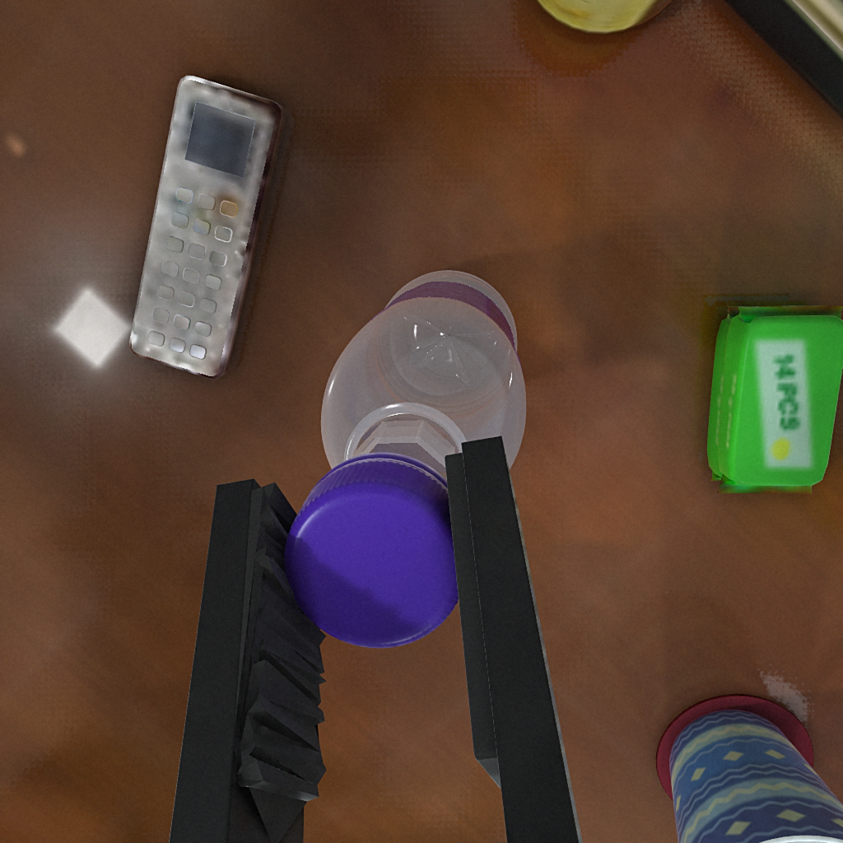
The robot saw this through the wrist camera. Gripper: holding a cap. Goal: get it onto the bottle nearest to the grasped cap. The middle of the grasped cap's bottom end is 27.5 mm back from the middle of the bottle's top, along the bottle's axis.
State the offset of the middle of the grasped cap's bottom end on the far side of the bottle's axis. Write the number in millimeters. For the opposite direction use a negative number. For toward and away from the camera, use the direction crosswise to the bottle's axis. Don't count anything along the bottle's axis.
-2.3
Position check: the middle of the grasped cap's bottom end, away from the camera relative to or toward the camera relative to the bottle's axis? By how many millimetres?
2.3 mm toward
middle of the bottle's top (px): [399, 488]
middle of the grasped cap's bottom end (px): [385, 528]
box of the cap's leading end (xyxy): [304, 451, 467, 601]
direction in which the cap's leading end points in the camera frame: [0.07, -0.28, 0.96]
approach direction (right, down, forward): [0.08, -0.26, 0.96]
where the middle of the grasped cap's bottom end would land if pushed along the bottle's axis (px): [401, 478]
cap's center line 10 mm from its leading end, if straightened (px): [377, 552]
